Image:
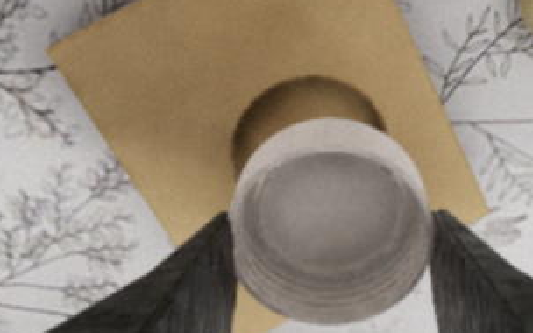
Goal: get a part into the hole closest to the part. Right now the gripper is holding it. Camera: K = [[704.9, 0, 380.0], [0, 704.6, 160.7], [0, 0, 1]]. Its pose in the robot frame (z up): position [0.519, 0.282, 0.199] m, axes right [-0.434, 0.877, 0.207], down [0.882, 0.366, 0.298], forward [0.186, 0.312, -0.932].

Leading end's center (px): (330, 201)
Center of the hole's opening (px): (312, 155)
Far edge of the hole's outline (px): (339, 222)
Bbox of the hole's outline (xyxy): [230, 75, 389, 229]
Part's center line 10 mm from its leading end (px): (330, 224)
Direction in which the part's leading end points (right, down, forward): [-0.07, -0.41, 0.91]
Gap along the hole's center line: 0.0327 m
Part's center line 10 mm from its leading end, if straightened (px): (337, 219)
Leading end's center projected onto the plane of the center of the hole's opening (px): (312, 157)

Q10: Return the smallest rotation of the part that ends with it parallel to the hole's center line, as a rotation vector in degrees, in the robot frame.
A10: [-4, -10, 0]

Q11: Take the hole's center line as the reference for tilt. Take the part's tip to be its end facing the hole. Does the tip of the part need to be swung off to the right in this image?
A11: No.

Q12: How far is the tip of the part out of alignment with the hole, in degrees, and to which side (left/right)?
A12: 10 degrees, right

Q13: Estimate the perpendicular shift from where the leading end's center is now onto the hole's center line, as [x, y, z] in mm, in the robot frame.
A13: [-0.5, -0.4, 0.0]

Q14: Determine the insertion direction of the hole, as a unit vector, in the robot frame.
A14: [0.00, 0.00, -1.00]

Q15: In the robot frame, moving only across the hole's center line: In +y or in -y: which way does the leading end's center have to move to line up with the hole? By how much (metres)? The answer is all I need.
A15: 0.0004 m -y

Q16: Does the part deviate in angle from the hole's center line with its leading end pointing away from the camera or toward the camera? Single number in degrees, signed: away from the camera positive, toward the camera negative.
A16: -4

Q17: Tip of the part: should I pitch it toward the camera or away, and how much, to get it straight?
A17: Away, 4°

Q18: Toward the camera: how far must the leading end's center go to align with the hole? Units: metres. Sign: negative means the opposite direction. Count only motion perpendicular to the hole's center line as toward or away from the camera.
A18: 0.0006
